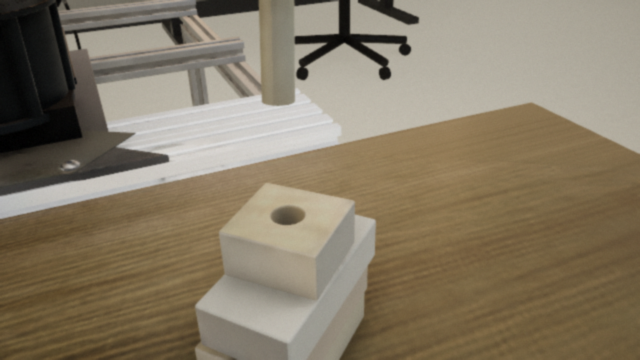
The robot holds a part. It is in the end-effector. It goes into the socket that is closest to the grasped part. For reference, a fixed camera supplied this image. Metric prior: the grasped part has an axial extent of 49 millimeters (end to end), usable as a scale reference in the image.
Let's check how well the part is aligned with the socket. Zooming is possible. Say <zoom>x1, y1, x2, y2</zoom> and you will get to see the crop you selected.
<zoom>100, 0, 430, 330</zoom>
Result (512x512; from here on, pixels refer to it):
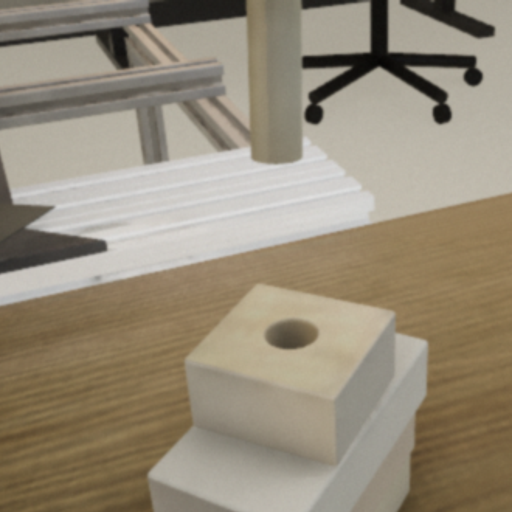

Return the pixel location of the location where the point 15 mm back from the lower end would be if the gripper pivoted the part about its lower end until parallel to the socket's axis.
(271, 70)

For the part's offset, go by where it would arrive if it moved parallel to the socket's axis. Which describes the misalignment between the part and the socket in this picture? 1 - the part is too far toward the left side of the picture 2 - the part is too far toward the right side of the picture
1

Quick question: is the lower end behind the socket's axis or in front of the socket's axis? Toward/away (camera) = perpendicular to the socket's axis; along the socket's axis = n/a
Behind

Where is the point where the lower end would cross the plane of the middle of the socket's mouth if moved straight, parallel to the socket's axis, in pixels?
(287, 319)

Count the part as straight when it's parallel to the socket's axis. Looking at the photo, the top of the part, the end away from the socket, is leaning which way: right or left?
right

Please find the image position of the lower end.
(276, 157)

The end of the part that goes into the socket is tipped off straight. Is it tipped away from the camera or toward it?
toward

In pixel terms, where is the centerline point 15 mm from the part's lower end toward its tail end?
(275, 67)

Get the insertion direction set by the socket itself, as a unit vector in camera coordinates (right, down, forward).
[0.02, 0.87, 0.50]
